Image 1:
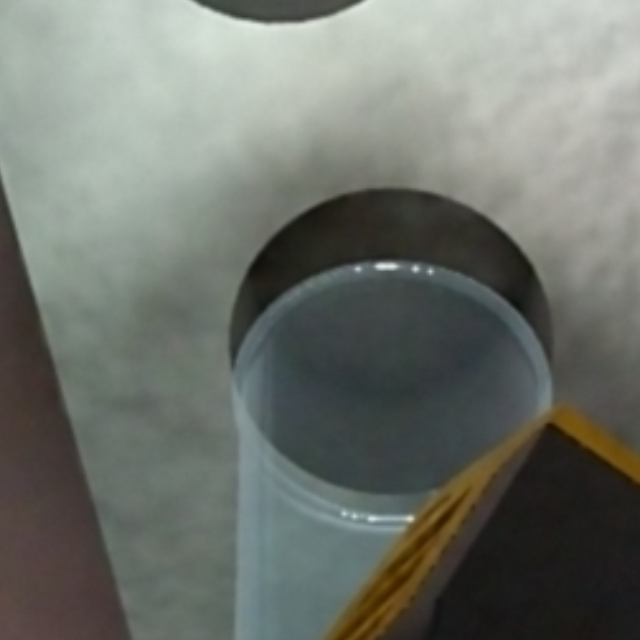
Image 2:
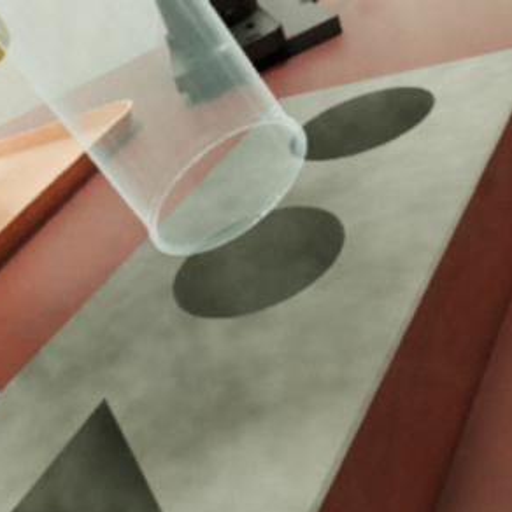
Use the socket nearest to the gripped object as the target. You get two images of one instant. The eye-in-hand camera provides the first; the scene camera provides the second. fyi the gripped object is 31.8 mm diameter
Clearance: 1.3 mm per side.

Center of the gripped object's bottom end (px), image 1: [391, 395]
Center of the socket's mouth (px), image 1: [391, 344]
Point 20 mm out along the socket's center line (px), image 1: [391, 412]
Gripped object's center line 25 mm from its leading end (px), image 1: [386, 551]
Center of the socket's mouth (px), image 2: [254, 257]
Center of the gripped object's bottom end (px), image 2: [224, 186]
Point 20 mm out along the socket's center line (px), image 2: [214, 163]
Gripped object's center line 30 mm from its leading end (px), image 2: [111, 34]
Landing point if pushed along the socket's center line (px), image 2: [255, 257]
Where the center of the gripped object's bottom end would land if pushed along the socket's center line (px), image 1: [391, 343]
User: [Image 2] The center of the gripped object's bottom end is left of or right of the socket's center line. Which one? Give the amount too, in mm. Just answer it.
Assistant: 0 mm
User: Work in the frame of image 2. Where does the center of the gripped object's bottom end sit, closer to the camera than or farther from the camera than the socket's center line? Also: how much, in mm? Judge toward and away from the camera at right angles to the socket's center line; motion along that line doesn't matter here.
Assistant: 0 mm
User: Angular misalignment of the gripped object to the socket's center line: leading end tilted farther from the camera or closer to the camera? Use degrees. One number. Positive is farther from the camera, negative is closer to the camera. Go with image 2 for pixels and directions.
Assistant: 7
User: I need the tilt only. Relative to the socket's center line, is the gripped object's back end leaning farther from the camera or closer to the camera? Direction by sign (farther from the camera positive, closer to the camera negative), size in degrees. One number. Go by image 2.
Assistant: -7
